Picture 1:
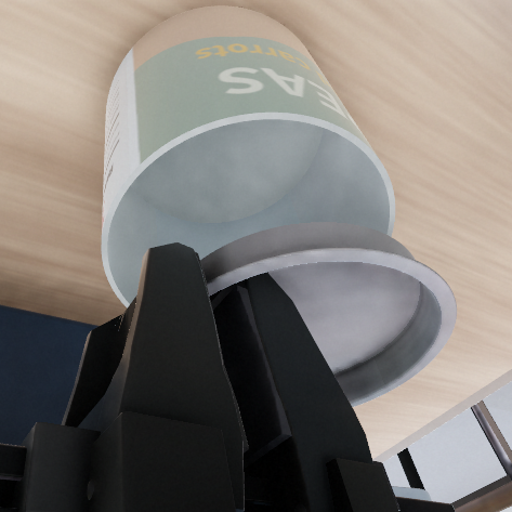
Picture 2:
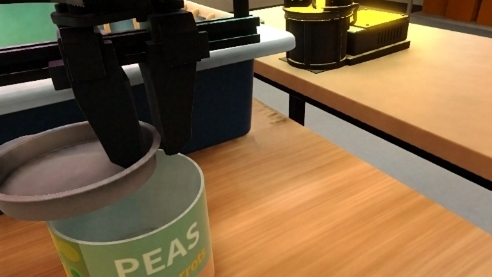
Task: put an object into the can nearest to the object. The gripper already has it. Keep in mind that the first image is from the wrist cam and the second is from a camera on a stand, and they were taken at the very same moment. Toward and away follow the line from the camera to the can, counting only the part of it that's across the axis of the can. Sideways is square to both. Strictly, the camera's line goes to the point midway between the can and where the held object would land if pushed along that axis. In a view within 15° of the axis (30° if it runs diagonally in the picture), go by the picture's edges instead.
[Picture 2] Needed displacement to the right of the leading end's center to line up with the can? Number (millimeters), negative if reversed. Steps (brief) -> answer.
Leading end at [82, 174], can at [127, 188]
Gap along the axis ≈ 7.5 mm
Pushed straight in, it lands at [86, 189]
Its miss has a component of 39.4 px to the left
Scale that way ≈ 2.61 px/mm
Offset = 39.4 / 2.61 = 15.1 mm
Answer: 15.1
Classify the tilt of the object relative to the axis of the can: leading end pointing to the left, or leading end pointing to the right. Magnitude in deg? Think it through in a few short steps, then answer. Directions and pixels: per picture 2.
Leading end at [82, 174]
10 mm back along its center line: [75, 152]
If it were straight, that would be at [75, 153]
The difference has a component of 0.2 px to the left
At about 2.82 px/mm, that's 0.2 / 2.82 = 0.1 mm
Its rear end leans asin(0.1 / 10) = 1° that way, so its leading end points to the right
Answer: 1 degree right
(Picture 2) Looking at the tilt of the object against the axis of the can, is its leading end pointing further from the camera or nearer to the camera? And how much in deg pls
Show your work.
Leading end at [82, 174]
10 mm back along its center line: [75, 152]
If it were straight, that would be at [75, 153]
The difference has a component of 0.9 px further from the camera
At about 1.19 px/mm, that's 0.9 / 1.19 = 0.8 mm
Its rear end leans asin(0.8 / 10) = 5° that way, so its leading end points nearer to the camera
Answer: 5 degrees nearer
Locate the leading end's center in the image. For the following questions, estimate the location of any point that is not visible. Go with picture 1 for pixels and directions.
[290, 319]
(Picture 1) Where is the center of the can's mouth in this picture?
[251, 253]
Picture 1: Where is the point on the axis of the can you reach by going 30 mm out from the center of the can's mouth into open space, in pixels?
[282, 367]
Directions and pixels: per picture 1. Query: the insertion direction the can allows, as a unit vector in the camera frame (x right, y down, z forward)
[-0.14, -0.75, 0.65]
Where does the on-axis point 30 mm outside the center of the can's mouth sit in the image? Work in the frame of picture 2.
[111, 123]
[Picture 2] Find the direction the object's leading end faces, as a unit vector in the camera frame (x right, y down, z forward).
[0.08, 0.90, 0.43]
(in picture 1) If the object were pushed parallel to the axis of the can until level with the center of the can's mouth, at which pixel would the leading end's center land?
[282, 295]
